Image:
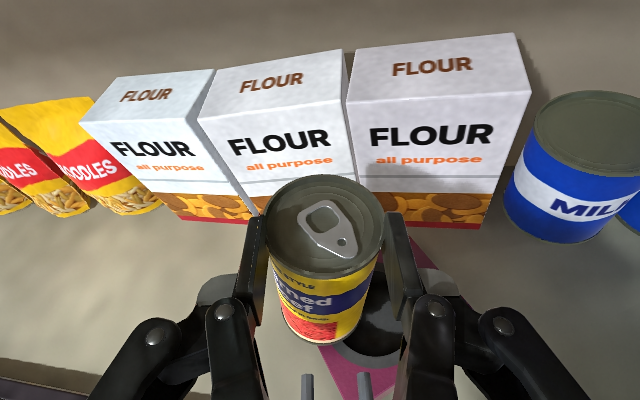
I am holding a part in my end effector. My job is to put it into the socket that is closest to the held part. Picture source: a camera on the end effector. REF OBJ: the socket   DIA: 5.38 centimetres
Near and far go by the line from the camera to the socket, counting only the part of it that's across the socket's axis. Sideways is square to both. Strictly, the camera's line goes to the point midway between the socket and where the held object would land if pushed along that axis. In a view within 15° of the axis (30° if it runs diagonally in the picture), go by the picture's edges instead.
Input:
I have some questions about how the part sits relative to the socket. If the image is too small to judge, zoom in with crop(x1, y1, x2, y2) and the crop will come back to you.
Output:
crop(140, 80, 460, 400)
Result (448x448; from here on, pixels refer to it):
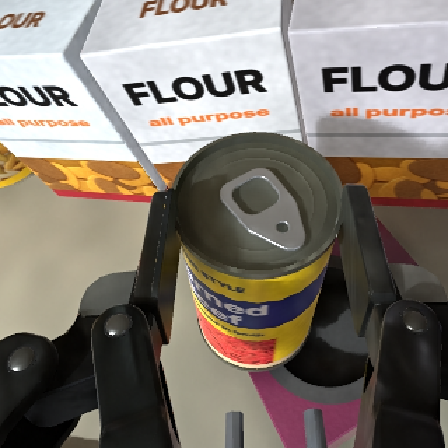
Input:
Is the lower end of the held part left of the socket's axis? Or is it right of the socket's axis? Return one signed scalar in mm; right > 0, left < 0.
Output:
-27
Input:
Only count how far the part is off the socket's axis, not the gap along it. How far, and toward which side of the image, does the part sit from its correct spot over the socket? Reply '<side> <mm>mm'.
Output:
left 27mm
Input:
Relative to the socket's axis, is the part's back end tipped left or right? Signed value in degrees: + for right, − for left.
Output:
+13
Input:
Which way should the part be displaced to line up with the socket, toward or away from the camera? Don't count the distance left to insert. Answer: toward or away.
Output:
toward
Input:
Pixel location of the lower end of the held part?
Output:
(255, 311)
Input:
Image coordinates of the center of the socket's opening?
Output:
(325, 322)
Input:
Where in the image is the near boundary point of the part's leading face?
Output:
(278, 367)
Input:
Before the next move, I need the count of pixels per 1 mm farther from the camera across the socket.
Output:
2.2
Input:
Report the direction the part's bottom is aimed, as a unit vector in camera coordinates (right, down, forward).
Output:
[0.00, 0.63, 0.77]
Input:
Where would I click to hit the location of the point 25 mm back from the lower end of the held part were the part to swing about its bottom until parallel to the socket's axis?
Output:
(242, 292)
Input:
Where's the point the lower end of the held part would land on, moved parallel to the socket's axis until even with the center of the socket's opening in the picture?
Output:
(258, 316)
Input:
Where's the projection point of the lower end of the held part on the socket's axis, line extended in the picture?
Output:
(324, 317)
